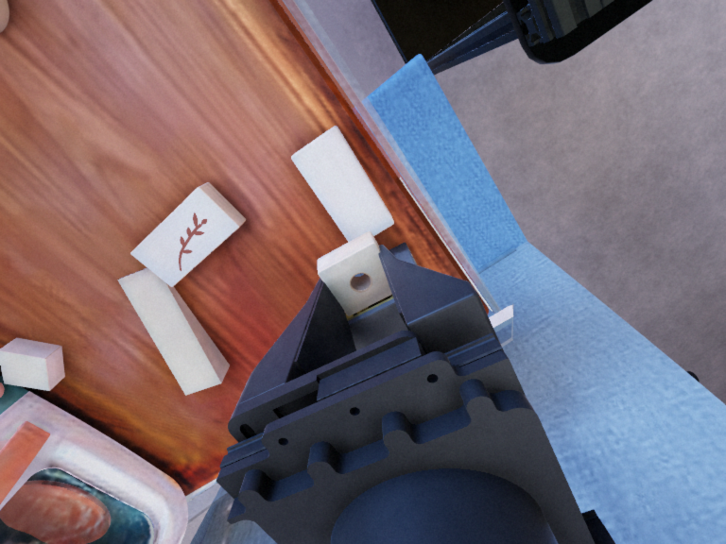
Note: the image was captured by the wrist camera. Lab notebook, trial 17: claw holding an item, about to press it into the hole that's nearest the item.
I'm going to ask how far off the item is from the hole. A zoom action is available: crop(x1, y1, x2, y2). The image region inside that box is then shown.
crop(300, 200, 460, 360)
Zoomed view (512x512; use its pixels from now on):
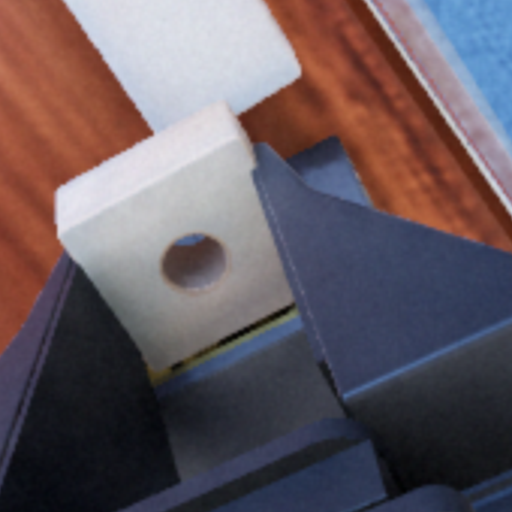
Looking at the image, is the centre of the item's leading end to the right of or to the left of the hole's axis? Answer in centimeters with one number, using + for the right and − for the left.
+0.69
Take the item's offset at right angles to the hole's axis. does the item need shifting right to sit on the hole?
no
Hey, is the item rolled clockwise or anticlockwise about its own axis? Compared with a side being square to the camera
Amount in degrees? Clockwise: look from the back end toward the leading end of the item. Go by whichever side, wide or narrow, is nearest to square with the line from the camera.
Clockwise, 9°
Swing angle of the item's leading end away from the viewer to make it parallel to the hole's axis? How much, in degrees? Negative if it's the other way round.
-5
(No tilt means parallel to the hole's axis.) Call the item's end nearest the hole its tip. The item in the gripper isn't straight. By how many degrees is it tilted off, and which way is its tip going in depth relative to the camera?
5°, tip away from the camera
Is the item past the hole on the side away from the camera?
No
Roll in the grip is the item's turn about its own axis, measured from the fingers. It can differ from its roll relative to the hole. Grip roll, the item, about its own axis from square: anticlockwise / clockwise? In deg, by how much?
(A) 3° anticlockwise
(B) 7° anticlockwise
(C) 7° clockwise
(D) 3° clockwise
A
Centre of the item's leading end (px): (232, 307)
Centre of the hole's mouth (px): (196, 329)
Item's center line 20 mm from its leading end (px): (173, 213)
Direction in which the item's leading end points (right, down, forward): [0.47, 0.75, 0.47]
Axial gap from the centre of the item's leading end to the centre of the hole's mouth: 0.15 cm
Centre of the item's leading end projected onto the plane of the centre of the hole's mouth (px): (236, 314)
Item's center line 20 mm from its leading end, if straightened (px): (172, 208)
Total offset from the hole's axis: 0.75 cm
